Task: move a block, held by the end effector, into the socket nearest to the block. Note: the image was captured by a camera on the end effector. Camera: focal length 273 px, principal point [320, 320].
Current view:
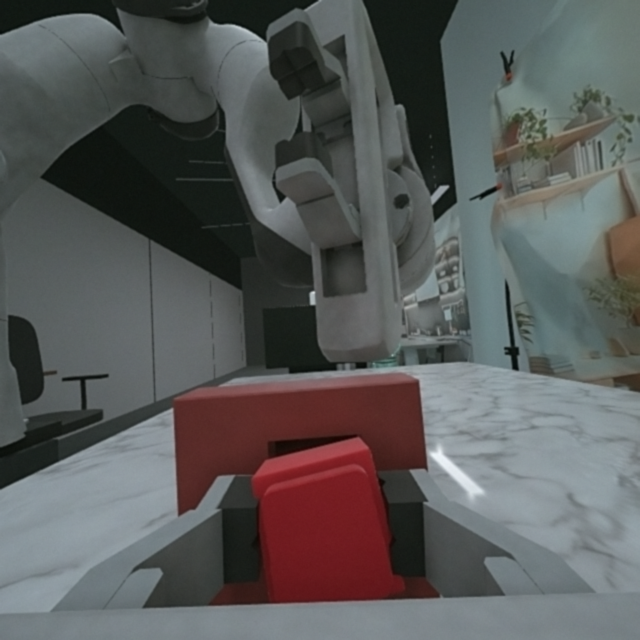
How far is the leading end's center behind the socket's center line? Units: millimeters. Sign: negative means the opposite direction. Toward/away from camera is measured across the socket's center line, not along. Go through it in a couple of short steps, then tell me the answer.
Leading end at [323, 501], socket at [318, 486]
Gap along the axis ≈ 7.0 mm
Pushed straight in, it lands at [323, 489]
Its miss has a component of 3.0 px away from the viewer
Scale that way ≈ 3.05 px/mm
Offset = 3.0 / 3.05 = 1.0 mm
Final answer: 1.0

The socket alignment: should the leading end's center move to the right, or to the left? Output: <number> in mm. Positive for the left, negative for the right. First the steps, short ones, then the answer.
Leading end at [323, 501], socket at [318, 486]
Gap along the axis ≈ 7.0 mm
Pushed straight in, it lands at [323, 489]
Its miss has a component of 5.1 px to the right
Scale that way ≈ 2.95 px/mm
Offset = 5.1 / 2.95 = 1.7 mm
Final answer: 1.7

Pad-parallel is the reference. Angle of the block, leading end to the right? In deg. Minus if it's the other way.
-1

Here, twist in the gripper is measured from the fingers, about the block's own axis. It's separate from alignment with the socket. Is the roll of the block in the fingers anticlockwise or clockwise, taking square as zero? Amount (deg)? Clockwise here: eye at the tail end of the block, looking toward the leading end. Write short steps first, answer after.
Across its leading end, its midline runs from [273, 514] to [372, 489]
Square in the fingers, that would run from [272, 503] to [374, 499]
So it's rolled about 11° anticlockwise
Final answer: 11 degrees anticlockwise

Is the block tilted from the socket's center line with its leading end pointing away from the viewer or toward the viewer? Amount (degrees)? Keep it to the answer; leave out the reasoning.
11 degrees away

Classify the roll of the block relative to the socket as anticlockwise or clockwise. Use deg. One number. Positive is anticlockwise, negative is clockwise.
8

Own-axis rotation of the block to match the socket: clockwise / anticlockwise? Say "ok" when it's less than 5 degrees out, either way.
Clockwise

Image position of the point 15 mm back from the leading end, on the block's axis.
[324, 524]

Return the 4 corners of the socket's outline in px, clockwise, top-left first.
[267, 441], [361, 433], [369, 532], [273, 540]

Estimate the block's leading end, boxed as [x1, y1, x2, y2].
[264, 436, 386, 574]

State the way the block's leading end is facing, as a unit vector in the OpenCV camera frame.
[-0.01, 0.25, 0.97]

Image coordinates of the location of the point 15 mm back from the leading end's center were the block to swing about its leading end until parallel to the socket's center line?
[324, 536]

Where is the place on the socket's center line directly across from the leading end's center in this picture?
[318, 498]

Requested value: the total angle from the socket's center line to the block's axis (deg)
11
